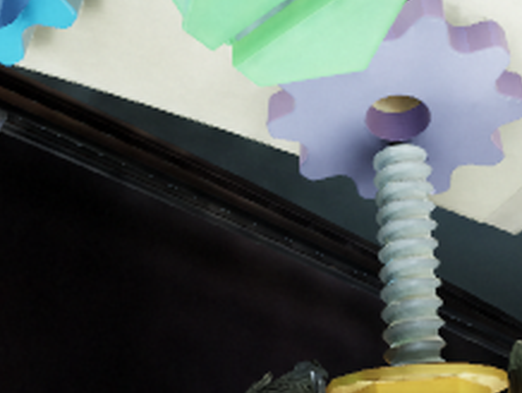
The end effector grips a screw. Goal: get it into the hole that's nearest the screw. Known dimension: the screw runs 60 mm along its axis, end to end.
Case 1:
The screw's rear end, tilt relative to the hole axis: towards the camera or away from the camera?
away
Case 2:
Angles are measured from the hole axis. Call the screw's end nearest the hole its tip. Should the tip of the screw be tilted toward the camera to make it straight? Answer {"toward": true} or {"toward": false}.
{"toward": false}
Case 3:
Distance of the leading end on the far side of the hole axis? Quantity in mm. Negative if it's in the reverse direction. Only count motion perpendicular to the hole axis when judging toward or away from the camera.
4
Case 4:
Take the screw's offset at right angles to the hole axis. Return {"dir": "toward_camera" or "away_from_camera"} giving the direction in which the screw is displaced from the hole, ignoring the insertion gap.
{"dir": "away_from_camera"}
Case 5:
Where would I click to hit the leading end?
(399, 155)
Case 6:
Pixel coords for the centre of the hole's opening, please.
(397, 118)
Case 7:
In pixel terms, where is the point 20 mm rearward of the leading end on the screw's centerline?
(406, 246)
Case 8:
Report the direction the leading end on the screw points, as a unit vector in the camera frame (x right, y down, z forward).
[-0.04, -0.97, 0.24]
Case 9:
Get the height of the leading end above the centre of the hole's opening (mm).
6
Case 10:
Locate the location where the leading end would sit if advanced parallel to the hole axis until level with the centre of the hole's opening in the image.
(397, 133)
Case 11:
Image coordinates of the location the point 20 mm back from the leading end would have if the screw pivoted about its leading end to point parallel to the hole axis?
(405, 233)
